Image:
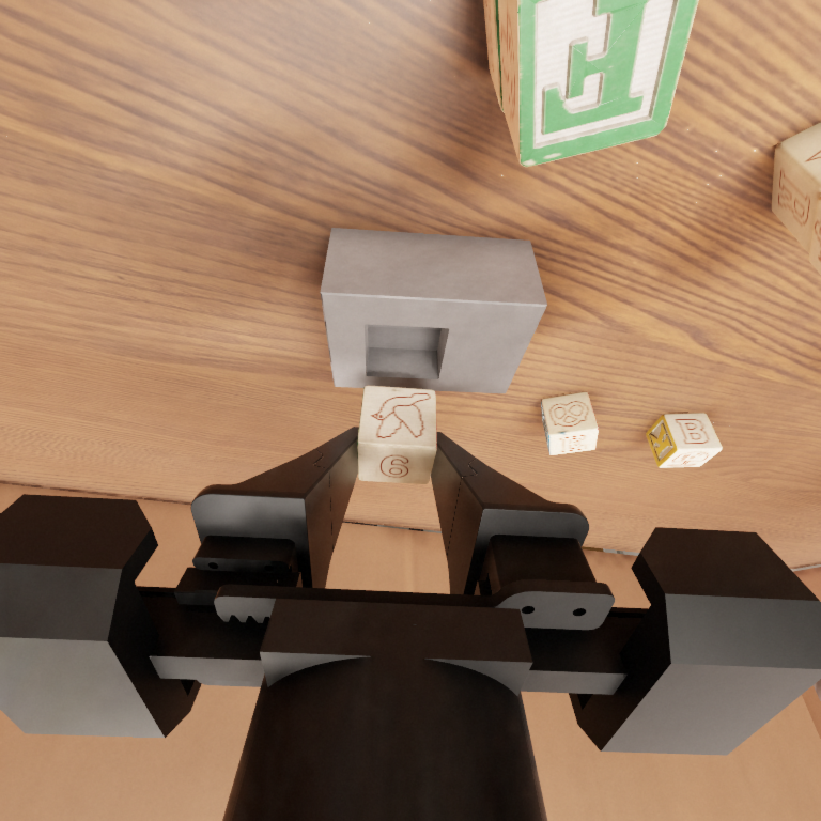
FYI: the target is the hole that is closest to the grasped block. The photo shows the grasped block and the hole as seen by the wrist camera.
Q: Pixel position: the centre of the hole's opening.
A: (404, 354)
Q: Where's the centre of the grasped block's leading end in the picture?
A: (398, 407)
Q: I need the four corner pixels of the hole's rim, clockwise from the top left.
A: (364, 324), (449, 328), (438, 379), (366, 376)
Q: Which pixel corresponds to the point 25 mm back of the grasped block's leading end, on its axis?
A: (395, 456)
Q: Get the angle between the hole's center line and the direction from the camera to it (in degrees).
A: 49.1°
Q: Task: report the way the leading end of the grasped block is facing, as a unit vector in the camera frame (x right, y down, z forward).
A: [0.02, -0.79, 0.61]
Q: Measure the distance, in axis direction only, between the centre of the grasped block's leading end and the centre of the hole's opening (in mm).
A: 16.5 mm
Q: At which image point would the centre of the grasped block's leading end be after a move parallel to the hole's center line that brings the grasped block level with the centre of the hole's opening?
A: (398, 378)
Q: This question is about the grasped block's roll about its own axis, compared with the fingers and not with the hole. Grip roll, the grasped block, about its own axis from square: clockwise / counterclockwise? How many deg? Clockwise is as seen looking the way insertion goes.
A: clockwise, 0.8°
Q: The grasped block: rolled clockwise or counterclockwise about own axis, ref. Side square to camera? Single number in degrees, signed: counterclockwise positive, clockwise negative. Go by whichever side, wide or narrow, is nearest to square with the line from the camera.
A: -1.5
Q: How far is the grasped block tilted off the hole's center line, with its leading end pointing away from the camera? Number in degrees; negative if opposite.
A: 4.9
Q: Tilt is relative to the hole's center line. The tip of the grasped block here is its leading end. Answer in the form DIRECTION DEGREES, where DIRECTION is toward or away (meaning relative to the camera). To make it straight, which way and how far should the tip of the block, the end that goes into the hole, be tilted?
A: toward 4.9
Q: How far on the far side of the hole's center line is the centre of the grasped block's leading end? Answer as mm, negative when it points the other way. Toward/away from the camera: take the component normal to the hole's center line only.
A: 17.5
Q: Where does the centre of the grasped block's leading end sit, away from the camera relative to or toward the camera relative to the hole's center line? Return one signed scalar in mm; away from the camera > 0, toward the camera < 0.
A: 17.5
